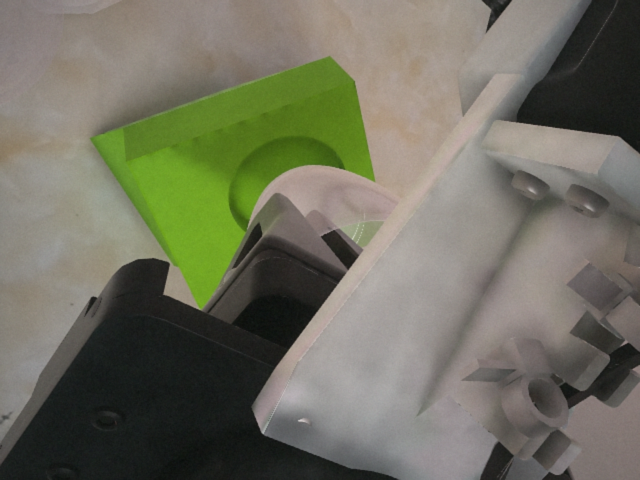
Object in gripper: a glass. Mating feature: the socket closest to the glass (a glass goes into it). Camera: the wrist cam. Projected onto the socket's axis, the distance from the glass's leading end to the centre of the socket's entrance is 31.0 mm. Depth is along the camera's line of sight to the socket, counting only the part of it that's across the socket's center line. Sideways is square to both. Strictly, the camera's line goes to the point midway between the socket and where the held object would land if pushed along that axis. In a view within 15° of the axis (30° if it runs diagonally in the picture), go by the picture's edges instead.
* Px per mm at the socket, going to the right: 2.1
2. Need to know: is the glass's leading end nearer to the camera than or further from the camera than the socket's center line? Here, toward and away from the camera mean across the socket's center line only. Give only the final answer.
Nearer
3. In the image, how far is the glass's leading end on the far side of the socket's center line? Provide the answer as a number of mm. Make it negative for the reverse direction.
-4.0
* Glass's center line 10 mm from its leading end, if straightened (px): (315, 230)
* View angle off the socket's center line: 33°
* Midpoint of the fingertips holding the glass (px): (287, 219)
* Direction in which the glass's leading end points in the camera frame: [-0.23, -0.43, 0.87]
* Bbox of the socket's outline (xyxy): [228, 135, 346, 243]
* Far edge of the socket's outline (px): (312, 235)
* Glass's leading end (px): (308, 218)
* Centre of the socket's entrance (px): (289, 192)
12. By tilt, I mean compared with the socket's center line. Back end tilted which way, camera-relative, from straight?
Toward the camera.
